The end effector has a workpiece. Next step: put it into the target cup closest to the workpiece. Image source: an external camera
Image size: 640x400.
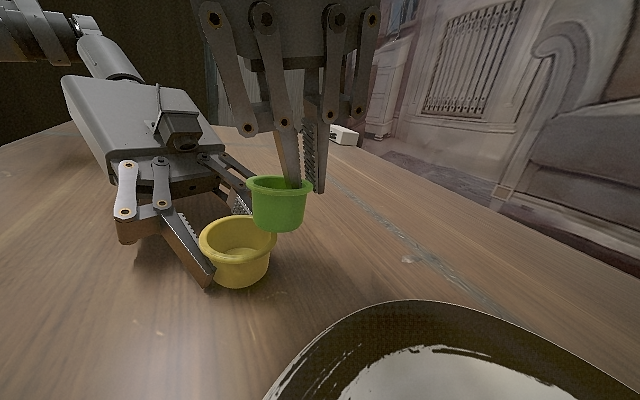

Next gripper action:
Swing the workpiece's top 9° toward the camera, pivoting on its lower end. Move the workpiece 28.2 mm left and 8.6 mm toward the camera. Then slide it straight in.
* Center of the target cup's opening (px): (240, 233)
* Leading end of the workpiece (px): (278, 222)
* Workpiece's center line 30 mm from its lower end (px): (280, 187)
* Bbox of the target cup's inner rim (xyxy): [206, 217, 271, 254]
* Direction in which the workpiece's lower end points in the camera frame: [-0.11, 0.95, 0.30]
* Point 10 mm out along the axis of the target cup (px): (240, 222)
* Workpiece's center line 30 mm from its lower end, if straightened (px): (281, 189)
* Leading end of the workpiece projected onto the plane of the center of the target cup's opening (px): (277, 227)
